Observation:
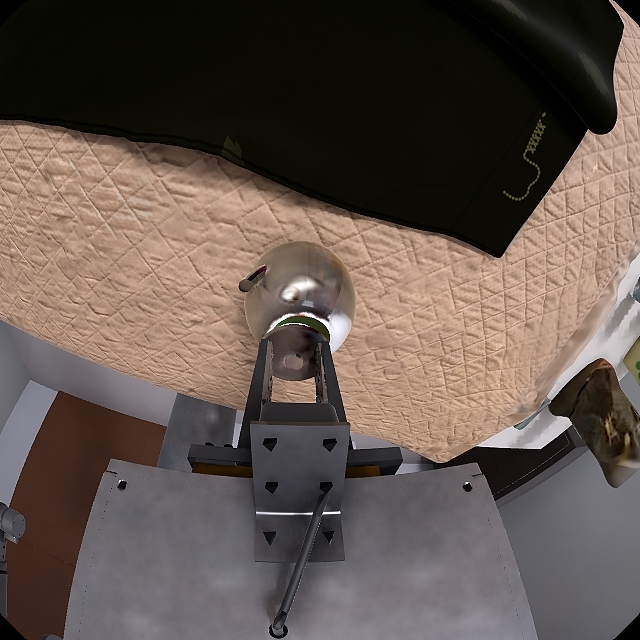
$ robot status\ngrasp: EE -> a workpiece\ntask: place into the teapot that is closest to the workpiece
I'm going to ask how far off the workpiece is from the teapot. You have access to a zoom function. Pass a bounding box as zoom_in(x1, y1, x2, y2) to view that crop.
zoom_in(220, 270, 350, 400)
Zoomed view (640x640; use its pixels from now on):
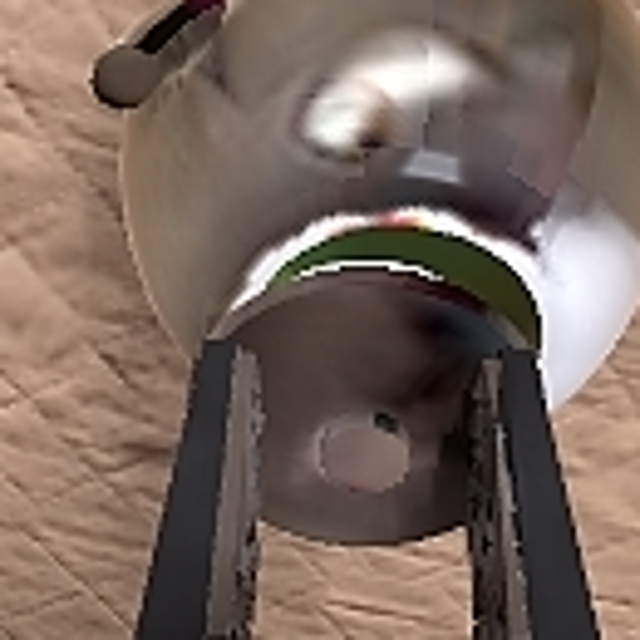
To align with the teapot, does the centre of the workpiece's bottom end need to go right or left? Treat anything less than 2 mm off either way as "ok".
Right
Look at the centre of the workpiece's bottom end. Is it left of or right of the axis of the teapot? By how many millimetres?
4.0 mm left
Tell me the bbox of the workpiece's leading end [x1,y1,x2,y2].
[233, 260, 499, 467]
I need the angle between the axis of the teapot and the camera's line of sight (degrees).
42
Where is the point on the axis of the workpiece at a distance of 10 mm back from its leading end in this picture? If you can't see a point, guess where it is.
[366, 420]
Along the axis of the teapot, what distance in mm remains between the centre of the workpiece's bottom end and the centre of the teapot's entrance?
5.7 mm
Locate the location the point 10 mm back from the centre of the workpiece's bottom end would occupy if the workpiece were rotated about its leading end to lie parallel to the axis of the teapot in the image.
[365, 424]
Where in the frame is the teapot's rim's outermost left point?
[249, 340]
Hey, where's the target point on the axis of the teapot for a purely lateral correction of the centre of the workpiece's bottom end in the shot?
[396, 370]
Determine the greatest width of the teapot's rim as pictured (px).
293
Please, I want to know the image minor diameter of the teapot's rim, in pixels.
217
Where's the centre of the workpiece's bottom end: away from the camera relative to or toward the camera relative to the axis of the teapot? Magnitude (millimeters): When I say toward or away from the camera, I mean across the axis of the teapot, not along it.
0.1 mm toward
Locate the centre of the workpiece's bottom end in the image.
[366, 369]
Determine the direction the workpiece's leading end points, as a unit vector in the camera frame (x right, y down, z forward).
[-0.06, -0.57, 0.82]
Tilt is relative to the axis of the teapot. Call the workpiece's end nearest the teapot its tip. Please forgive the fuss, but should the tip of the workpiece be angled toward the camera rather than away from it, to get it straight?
Yes
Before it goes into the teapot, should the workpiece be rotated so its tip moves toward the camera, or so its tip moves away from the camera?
It should be rotated so its tip moves toward the camera.
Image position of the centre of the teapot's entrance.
[396, 341]
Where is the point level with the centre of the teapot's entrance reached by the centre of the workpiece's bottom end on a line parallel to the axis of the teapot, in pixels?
[366, 340]
